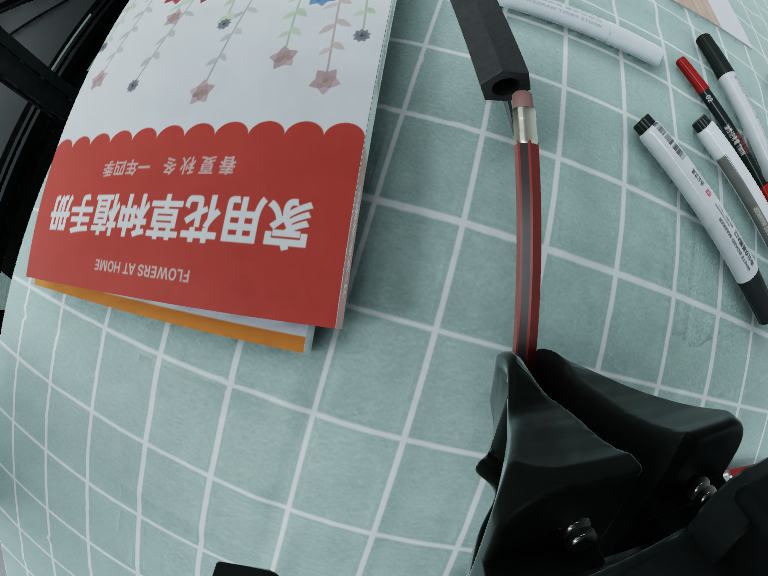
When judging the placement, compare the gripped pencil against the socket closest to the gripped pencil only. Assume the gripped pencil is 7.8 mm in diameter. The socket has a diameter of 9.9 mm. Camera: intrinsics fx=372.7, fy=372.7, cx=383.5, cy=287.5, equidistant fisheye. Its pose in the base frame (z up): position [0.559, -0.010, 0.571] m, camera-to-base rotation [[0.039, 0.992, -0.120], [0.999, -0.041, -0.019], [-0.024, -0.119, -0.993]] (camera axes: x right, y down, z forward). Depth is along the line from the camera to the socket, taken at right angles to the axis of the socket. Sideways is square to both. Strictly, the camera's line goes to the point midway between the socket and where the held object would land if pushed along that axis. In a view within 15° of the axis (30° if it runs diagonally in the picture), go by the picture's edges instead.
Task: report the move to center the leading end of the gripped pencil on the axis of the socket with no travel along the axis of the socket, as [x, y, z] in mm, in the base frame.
[0.4, -4.0, -1.5]
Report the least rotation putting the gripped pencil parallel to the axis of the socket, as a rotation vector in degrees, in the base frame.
[1, -14, 7]
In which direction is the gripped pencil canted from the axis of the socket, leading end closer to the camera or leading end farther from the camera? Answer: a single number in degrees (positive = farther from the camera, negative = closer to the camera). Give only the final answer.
-9
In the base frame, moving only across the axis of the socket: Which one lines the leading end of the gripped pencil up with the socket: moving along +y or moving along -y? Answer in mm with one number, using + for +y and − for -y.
-4
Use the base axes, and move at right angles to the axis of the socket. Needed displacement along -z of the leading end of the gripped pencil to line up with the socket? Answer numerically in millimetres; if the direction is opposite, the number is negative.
1
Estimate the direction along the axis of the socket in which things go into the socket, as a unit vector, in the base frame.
[-1.00, -0.09, 0.00]
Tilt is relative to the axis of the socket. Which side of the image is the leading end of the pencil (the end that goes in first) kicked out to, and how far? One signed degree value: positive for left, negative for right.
-13°
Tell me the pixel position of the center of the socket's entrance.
(506, 87)
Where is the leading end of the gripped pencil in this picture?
(522, 93)
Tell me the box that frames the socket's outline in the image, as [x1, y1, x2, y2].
[491, 77, 520, 95]
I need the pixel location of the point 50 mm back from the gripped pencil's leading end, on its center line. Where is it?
(528, 247)
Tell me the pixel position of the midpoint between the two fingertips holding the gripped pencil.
(517, 368)
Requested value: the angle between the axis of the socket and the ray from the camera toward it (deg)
56°
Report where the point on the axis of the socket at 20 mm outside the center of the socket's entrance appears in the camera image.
(522, 139)
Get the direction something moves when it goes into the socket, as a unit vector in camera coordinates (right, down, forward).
[-0.13, -0.98, 0.12]
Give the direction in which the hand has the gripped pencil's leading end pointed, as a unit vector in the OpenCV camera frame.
[-0.01, -0.99, -0.12]
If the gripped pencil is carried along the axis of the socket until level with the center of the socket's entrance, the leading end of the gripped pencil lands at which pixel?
(518, 84)
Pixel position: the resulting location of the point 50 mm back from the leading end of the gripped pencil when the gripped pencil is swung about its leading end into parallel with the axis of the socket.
(563, 242)
